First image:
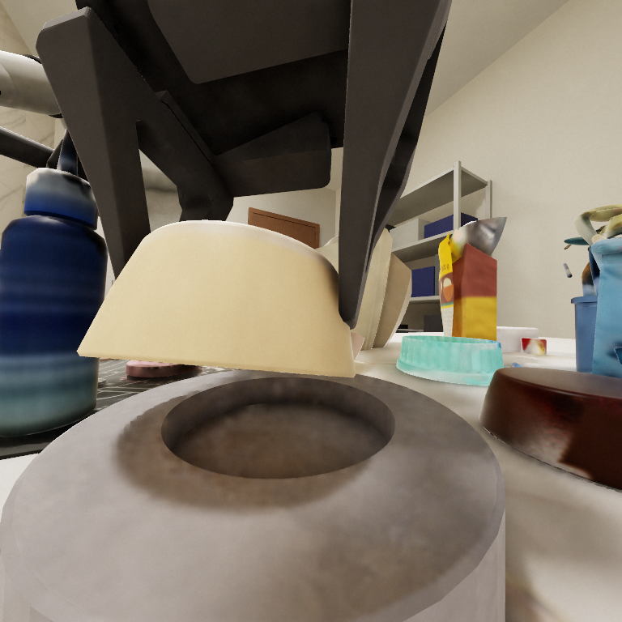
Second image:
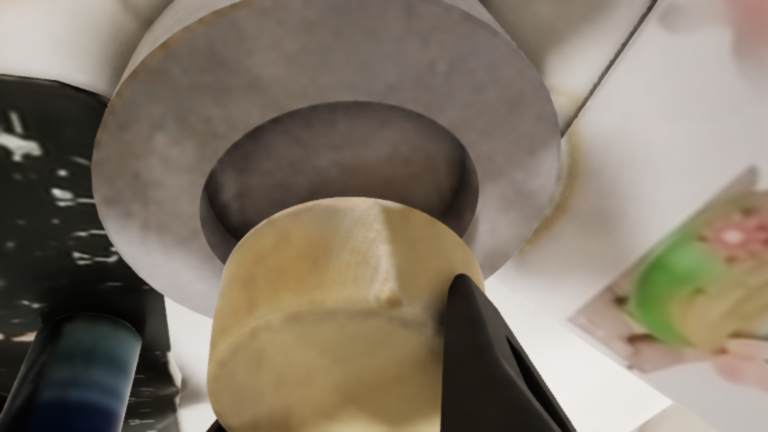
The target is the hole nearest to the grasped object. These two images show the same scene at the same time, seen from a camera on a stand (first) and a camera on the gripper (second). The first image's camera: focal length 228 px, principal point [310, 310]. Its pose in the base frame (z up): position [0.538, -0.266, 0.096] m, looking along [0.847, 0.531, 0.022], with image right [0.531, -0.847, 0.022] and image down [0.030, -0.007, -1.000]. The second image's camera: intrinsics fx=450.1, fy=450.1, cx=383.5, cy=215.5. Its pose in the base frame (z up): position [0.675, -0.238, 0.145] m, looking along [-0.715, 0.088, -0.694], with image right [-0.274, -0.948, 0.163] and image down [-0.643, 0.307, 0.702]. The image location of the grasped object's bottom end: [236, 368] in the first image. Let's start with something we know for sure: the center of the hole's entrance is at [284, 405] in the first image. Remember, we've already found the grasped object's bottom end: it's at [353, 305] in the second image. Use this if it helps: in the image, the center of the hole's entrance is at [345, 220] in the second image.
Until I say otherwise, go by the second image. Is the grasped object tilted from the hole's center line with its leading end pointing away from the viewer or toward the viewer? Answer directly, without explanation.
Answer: Away
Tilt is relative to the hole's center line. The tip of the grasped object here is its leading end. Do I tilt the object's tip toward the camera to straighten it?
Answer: Yes.
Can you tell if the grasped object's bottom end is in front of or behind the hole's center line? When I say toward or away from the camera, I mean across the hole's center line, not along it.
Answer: Behind
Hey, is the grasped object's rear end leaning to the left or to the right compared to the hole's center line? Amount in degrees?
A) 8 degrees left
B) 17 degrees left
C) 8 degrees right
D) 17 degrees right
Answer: A
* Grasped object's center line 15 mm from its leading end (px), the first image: [244, 316]
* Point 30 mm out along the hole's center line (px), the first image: [286, 312]
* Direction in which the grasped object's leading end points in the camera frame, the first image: [-0.08, 0.96, -0.27]
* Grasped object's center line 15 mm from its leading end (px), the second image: [350, 352]
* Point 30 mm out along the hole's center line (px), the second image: [361, 325]
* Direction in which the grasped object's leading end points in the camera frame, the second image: [-0.01, -0.55, 0.83]
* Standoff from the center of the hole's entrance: 14 mm
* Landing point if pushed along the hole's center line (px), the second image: [347, 262]
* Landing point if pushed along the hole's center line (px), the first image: [234, 419]
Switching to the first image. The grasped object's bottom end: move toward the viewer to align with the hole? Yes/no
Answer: No
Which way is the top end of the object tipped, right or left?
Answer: It's tipped right.
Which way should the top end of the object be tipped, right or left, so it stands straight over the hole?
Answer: It should be tipped left.
